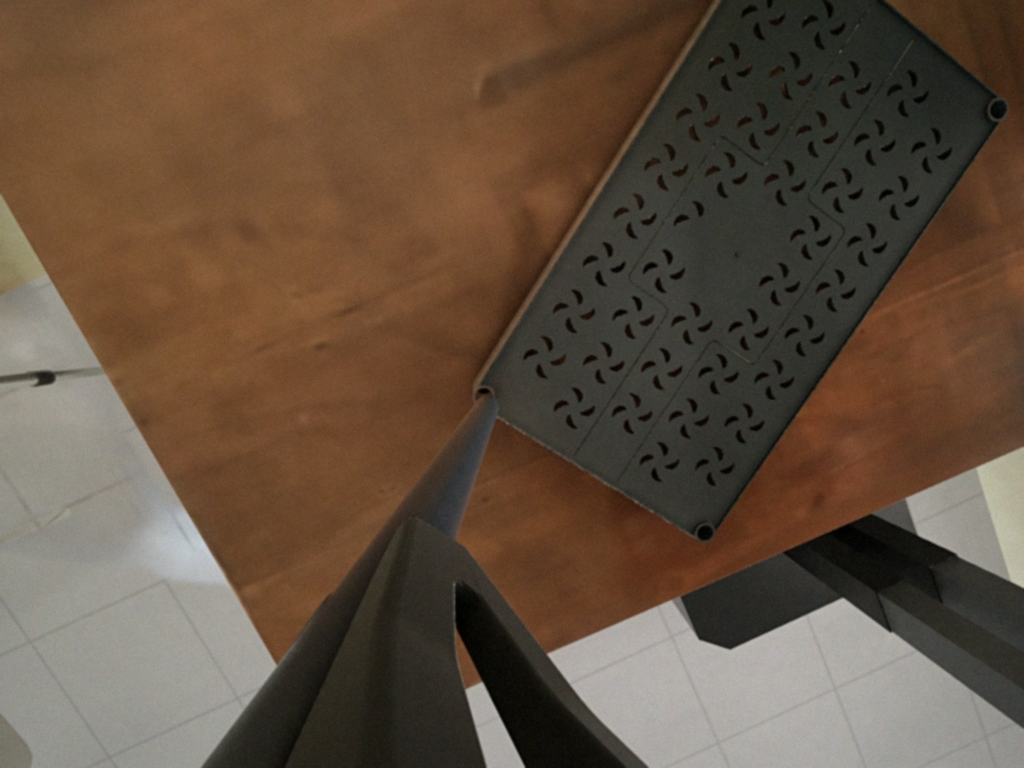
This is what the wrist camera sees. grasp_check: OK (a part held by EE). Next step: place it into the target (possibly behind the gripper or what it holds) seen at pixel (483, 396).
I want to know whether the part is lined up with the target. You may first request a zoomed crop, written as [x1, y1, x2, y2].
[440, 350, 540, 450]
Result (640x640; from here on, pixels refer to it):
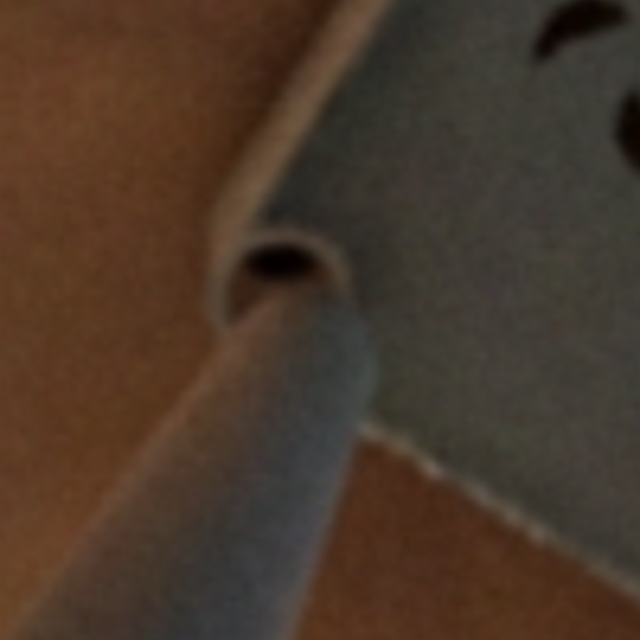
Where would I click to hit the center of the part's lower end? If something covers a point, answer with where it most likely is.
(313, 343)
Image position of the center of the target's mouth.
(279, 298)
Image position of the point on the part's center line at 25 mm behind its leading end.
(295, 377)
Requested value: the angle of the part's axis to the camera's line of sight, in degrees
9
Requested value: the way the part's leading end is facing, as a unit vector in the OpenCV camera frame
[0.02, -0.09, 1.00]
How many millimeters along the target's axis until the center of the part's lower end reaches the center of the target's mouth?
Unclear when looking along the axis: about 0 to 27 mm. A side view would settle it.
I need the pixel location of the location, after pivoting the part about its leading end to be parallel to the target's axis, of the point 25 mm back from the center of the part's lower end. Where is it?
(314, 383)
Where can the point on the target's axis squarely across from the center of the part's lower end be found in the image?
(278, 309)
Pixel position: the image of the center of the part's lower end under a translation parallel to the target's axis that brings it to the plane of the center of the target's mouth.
(313, 331)
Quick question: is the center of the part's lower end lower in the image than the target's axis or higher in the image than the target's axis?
Lower
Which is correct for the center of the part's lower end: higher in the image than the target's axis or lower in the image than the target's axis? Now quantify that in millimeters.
3.9 mm lower
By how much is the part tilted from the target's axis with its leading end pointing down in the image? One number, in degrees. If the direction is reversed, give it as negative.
1
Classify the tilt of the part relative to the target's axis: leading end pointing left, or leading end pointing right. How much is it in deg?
4° right
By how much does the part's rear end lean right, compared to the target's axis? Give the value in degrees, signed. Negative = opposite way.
-4
